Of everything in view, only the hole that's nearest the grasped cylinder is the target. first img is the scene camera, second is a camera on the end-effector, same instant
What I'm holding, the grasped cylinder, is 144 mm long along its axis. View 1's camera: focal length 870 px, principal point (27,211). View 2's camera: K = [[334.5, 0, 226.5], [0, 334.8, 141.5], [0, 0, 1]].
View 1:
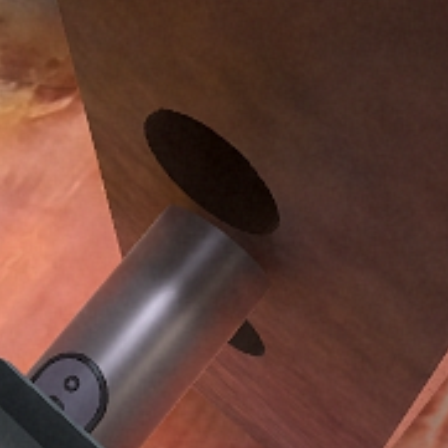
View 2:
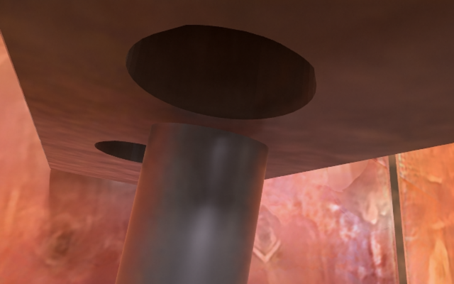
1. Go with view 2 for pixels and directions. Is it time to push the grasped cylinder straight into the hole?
Not yet. Tilt the grasped cylinder's tail end 2 degrees right and 6 degrees to the near side, pivoting on its leading end. Shift the grasped cylinder 15.7 mm to the near side. Then guide it straight in.
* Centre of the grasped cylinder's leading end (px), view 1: (217,247)
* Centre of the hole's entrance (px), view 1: (208,173)
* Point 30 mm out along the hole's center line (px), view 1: (86,306)
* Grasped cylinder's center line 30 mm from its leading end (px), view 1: (107,380)
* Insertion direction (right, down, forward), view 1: [0.68, -0.70, 0.22]
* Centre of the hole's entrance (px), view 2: (221,84)
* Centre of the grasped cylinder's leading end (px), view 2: (210,139)
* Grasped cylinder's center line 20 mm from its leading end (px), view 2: (189,247)
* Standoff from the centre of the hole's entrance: 4.1 mm
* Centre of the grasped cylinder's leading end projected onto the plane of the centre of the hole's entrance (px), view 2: (213,119)
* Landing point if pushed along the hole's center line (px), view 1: (232,231)
